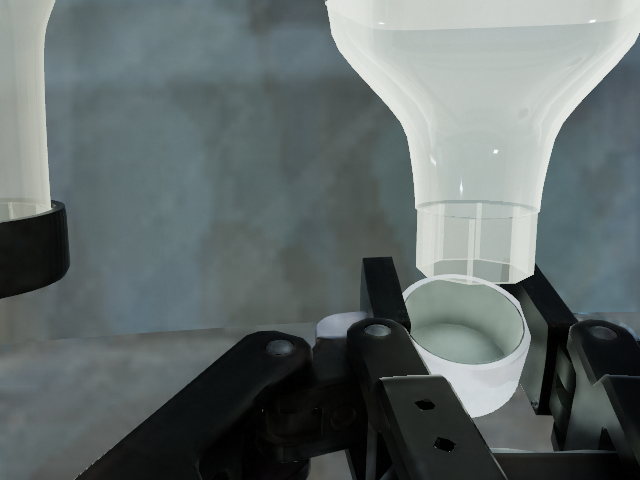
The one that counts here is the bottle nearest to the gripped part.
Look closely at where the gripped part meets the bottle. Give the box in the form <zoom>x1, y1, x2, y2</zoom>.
<zoom>350, 210, 580, 440</zoom>
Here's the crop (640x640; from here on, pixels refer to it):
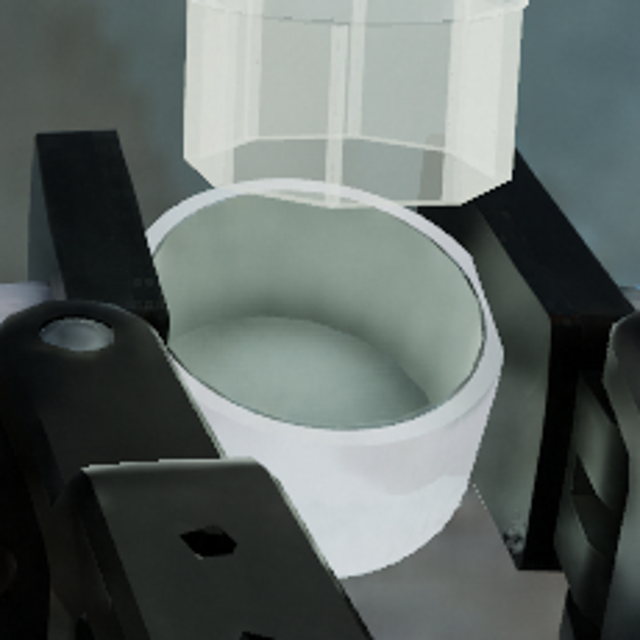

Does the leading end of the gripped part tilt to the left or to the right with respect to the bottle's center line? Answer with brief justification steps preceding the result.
Leading end at x=313, y=301
10 mm back along its center line: x=296, y=387
If it were straight, that would be at x=307, y=419
The difference has a component of 13.7 px to the left
At about 12.4 px/mm, that's 13.7 / 12.4 = 1.1 mm
Its rear end leans asin(1.1 / 10) = 6° that way, so its leading end points to the right
So: right

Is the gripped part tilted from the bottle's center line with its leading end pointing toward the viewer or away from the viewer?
toward
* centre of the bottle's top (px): x=343, y=168
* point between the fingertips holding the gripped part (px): x=260, y=226
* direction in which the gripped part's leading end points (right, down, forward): [0.01, -0.79, -0.62]
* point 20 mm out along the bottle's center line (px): x=332, y=409
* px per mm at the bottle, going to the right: 13.1
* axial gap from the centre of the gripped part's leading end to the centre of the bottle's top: 11.3 mm
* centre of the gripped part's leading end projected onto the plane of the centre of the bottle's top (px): x=319, y=165
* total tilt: 27°
